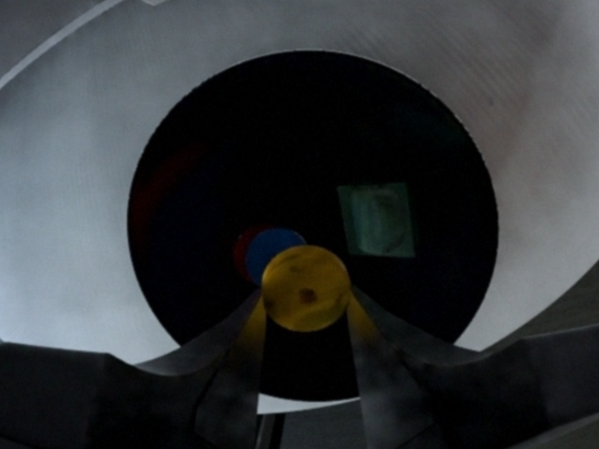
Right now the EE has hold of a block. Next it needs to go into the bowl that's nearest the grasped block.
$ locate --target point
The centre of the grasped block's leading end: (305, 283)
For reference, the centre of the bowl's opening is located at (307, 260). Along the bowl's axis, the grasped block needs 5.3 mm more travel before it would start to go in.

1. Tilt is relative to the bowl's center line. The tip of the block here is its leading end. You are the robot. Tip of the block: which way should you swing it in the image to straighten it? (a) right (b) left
a

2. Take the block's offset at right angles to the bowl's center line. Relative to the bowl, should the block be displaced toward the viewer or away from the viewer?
Toward the viewer
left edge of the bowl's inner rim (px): (129, 231)
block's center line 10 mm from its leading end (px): (306, 296)
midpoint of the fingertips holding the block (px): (303, 294)
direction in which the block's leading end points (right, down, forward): [-0.01, -0.44, 0.90]
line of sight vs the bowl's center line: 24.3°
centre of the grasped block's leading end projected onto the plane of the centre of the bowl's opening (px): (306, 277)
